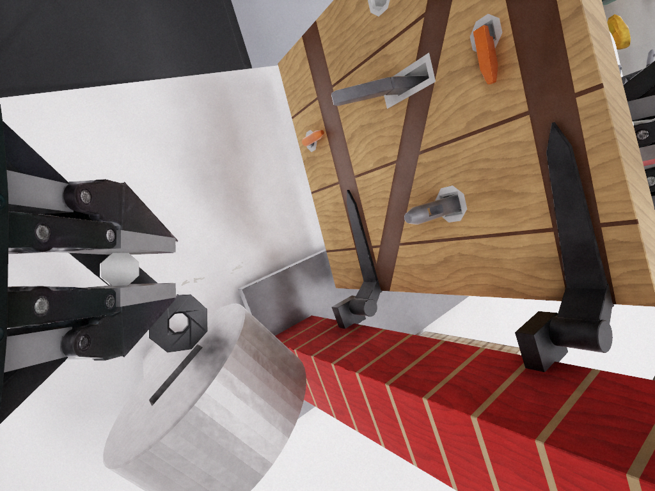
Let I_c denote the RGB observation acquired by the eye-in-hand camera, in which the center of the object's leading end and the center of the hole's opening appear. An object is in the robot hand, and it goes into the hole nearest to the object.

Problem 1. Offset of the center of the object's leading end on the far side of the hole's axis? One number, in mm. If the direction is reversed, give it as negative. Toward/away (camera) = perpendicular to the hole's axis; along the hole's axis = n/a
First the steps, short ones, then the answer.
Leading end at [198, 339], hole at [176, 373]
Gap along the axis ≈ 2.1 mm
Pushed straight in, it lands at [201, 342]
Its miss has a component of 1.0 px away from the camera
Scale that way ≈ 0.6 px/mm
Offset = 1.0 / 0.6 = 1.7 mm
Final answer: 1.7

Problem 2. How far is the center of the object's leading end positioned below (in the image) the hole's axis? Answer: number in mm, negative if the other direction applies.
-17.4
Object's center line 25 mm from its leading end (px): [158, 305]
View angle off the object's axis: 74°
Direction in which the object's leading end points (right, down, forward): [0.62, 0.71, 0.33]
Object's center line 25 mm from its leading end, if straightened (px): [158, 306]
